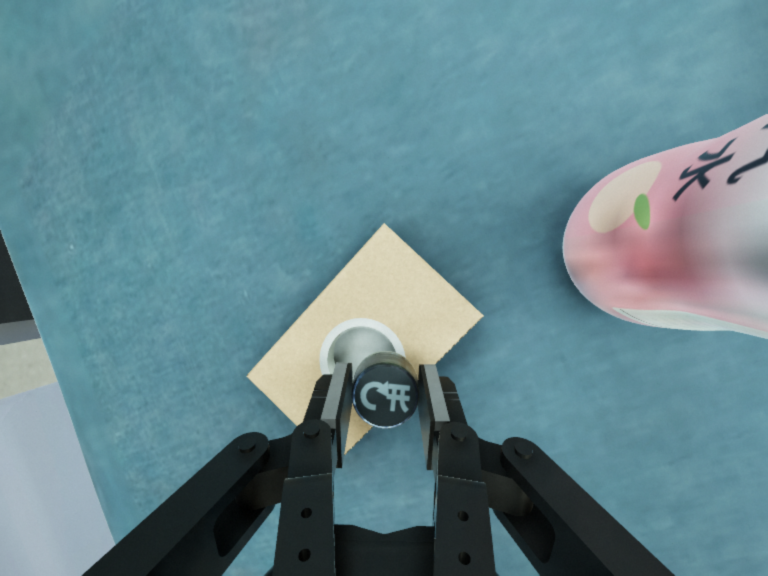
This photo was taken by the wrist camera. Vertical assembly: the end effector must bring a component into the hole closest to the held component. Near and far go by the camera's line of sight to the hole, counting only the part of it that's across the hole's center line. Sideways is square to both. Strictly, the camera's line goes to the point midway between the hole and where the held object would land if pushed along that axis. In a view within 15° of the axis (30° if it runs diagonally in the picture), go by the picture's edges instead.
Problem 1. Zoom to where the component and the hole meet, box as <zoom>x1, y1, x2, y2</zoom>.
<zoom>300, 270, 510, 480</zoom>
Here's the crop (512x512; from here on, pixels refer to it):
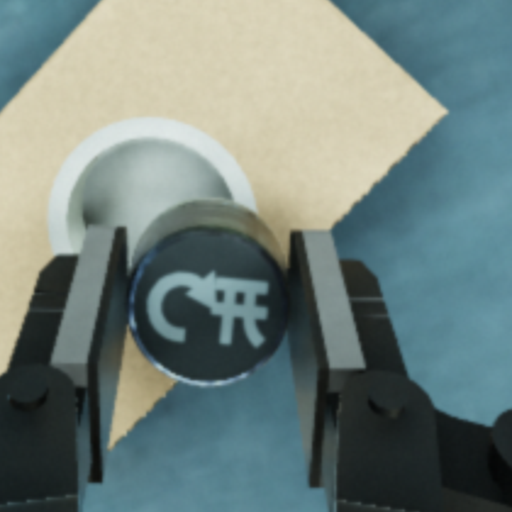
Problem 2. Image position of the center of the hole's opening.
(151, 223)
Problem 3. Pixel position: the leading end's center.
(208, 272)
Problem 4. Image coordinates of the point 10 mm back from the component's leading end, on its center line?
(208, 290)
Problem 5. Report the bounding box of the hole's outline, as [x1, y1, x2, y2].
[66, 137, 238, 308]
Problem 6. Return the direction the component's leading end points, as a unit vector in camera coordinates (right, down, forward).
[0.02, -0.06, 1.00]
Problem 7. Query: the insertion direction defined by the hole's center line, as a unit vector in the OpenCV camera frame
[0.13, -0.06, 0.99]
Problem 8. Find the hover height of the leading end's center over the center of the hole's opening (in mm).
3
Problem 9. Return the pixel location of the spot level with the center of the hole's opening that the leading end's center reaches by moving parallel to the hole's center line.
(210, 268)
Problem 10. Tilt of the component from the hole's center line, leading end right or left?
Left
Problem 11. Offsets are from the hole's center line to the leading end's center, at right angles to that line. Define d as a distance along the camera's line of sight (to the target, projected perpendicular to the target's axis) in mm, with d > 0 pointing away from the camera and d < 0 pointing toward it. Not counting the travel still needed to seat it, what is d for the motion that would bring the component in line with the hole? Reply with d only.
-2
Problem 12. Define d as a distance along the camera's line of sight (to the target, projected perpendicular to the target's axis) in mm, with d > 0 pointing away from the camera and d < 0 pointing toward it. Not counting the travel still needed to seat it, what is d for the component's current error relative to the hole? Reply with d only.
2
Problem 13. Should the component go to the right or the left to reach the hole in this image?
The left
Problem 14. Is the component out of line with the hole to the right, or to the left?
right
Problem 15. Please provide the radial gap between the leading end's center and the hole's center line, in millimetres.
15
